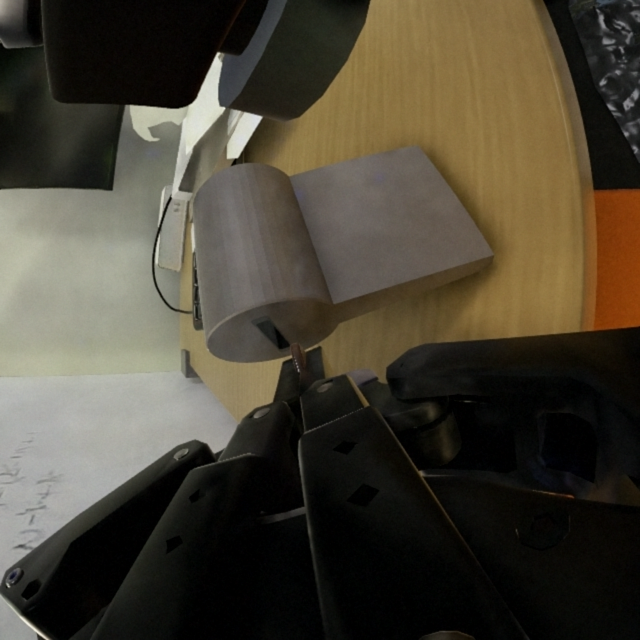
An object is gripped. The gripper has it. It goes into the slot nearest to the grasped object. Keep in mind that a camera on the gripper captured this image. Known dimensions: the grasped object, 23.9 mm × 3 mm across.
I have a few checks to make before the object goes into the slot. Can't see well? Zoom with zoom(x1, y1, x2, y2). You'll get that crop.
zoom(250, 280, 360, 390)
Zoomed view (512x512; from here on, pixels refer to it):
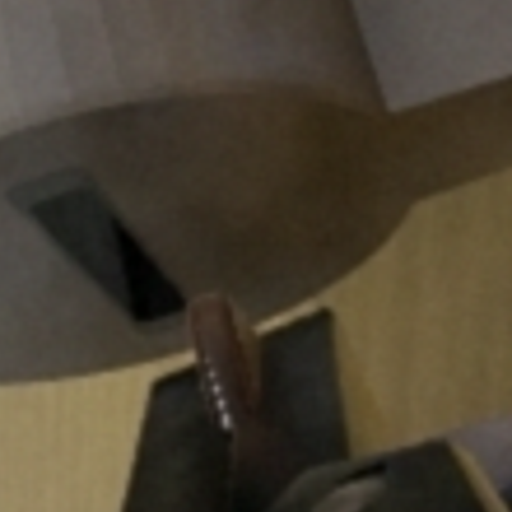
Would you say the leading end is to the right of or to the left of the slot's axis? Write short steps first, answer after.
Leading end at [236, 334], slot at [116, 262]
Gap along the axis ≈ 6.4 mm
Pushed straight in, it lands at [214, 253]
Its miss has a component of 97.3 px to the right
Scale that way ≈ 14.18 px/mm
Offset = 97.3 / 14.18 = 6.9 mm
Final answer: Right
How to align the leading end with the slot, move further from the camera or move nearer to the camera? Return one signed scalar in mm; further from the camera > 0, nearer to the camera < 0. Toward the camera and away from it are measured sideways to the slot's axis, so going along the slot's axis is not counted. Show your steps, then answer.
Leading end at [236, 334], slot at [116, 262]
Gap along the axis ≈ 6.4 mm
Pushed straight in, it lands at [214, 253]
Its miss has a component of 16.0 px further from the camera
Scale that way ≈ 5.58 px/mm
Offset = 16.0 / 5.58 = 2.9 mm
Final answer: -2.9
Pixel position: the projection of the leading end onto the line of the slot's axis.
[136, 345]
